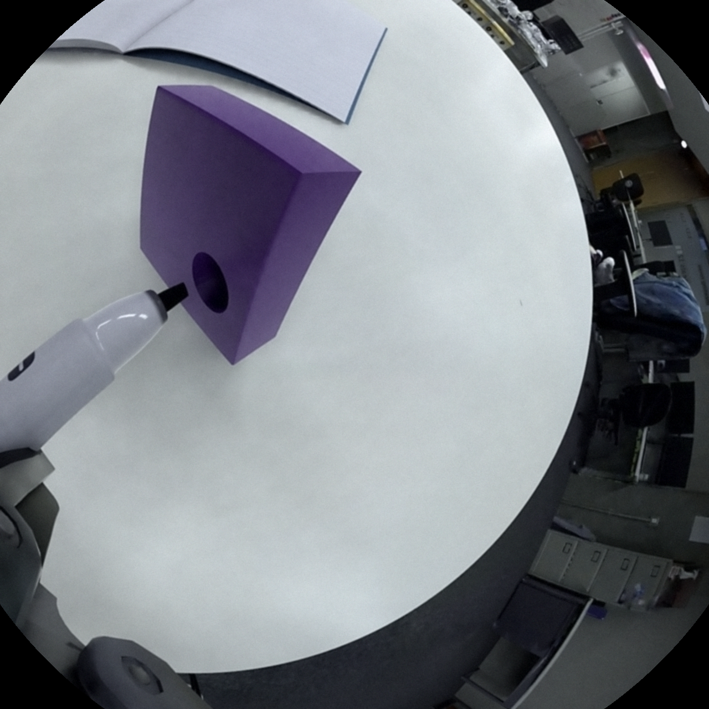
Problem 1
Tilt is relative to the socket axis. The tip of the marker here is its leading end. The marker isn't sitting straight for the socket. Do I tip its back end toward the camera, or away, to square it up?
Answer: Toward

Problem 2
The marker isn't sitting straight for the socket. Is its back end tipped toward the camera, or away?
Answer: Away

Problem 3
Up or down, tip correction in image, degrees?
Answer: Down 5°

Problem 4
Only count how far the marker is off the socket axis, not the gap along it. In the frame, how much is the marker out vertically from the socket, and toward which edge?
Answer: 1.3 mm, toward the top edge

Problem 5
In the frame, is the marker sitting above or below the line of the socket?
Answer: Above

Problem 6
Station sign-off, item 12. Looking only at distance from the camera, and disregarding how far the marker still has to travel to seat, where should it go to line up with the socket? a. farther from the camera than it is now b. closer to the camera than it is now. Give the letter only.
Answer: b

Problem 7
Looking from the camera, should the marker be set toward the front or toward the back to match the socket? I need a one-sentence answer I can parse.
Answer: It should be set toward the front.
